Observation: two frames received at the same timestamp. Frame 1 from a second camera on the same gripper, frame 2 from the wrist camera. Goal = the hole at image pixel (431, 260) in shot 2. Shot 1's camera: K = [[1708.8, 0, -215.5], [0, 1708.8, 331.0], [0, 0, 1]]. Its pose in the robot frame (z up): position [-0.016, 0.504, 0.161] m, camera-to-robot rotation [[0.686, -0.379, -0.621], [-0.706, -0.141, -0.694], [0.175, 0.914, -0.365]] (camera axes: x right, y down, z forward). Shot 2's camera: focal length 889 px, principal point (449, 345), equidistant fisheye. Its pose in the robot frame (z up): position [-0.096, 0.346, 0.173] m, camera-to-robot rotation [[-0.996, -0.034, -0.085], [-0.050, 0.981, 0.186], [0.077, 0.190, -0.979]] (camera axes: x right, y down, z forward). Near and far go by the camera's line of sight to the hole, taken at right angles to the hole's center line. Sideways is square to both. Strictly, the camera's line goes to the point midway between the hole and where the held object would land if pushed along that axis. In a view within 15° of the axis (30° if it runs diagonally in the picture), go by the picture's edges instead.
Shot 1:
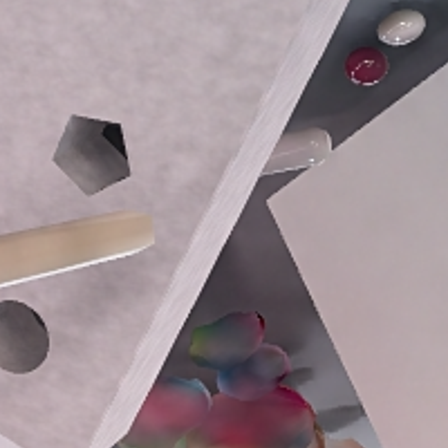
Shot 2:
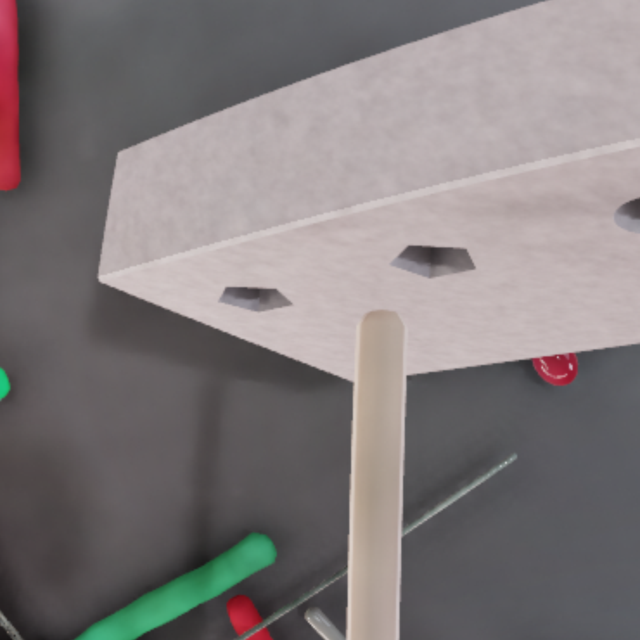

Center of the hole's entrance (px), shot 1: (95, 156)
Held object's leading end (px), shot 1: (143, 230)
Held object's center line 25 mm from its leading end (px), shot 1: (20, 259)
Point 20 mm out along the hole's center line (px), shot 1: (14, 199)
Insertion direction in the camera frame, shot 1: [0.55, -0.30, 0.78]
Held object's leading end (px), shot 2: (381, 309)
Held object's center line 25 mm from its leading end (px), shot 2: (372, 589)
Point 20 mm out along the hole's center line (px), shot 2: (428, 452)
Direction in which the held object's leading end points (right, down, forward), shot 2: [0.03, -0.99, 0.13]
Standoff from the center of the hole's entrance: 9 mm
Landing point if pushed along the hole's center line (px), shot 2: (384, 221)
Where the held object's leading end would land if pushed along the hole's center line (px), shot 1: (174, 210)

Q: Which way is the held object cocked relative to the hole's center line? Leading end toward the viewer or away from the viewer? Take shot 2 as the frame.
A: Toward

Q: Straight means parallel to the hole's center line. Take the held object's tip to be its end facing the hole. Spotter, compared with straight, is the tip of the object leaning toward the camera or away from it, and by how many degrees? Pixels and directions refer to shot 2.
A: Toward the camera, 9°

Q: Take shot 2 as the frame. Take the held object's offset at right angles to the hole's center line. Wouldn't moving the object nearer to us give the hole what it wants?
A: No

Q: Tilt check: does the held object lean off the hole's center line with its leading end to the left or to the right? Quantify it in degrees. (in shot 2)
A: Right, 1 degree

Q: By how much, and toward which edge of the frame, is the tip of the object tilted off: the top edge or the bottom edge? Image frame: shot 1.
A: 9° toward the bottom edge

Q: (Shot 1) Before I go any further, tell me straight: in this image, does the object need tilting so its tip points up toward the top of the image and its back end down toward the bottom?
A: Yes

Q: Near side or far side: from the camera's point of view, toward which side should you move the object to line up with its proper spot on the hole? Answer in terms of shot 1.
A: Far side

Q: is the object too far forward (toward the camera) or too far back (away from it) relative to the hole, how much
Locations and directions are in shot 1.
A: too far forward, 5 mm
